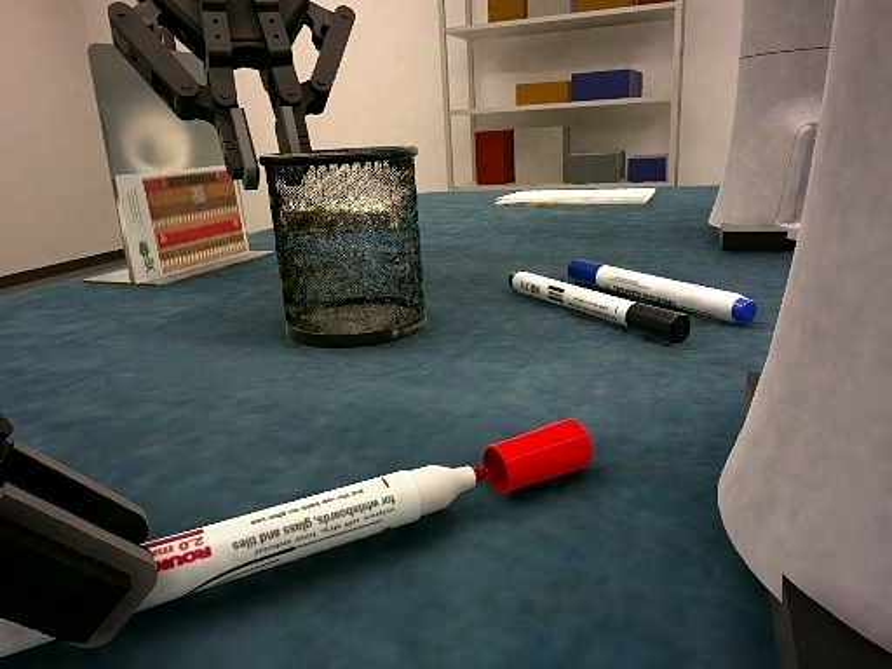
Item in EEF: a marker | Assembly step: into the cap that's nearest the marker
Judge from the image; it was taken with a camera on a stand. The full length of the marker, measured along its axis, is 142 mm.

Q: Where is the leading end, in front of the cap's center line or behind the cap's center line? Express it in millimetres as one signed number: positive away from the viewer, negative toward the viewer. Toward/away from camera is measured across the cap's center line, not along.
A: -2.3
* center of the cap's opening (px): (495, 469)
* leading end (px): (487, 471)
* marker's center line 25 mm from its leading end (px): (413, 493)
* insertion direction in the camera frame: [0.87, -0.19, 0.45]
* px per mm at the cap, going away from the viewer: 1.5
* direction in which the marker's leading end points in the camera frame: [0.88, -0.17, 0.45]
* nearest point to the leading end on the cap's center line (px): (484, 473)
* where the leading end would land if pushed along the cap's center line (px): (498, 467)
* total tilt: 1°
